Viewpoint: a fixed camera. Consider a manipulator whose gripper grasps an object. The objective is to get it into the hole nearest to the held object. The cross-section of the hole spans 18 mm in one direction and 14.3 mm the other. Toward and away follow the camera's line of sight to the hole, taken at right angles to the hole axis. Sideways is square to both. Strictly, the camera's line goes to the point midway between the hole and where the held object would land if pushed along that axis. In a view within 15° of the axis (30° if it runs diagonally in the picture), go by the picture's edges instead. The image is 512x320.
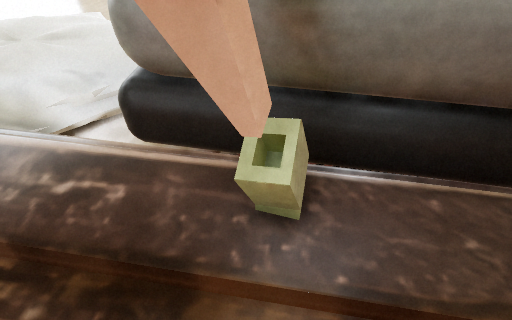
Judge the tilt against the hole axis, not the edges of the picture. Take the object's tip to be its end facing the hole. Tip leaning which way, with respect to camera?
Toward the camera.
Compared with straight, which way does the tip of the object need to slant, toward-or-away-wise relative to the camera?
Away from the camera
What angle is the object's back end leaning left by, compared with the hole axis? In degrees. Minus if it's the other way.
1.2
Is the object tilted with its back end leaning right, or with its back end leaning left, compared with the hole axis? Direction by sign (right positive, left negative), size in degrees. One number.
-1.2
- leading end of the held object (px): [257, 120]
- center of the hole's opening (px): [269, 149]
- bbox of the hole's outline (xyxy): [251, 133, 286, 168]
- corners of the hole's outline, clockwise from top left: [258, 133], [286, 134], [280, 168], [251, 165]
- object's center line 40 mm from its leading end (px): [217, 40]
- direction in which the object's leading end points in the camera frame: [0.30, 0.50, 0.81]
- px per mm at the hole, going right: 2.0
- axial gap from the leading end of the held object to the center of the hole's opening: 27.2 mm
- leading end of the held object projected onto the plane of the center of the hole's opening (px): [270, 149]
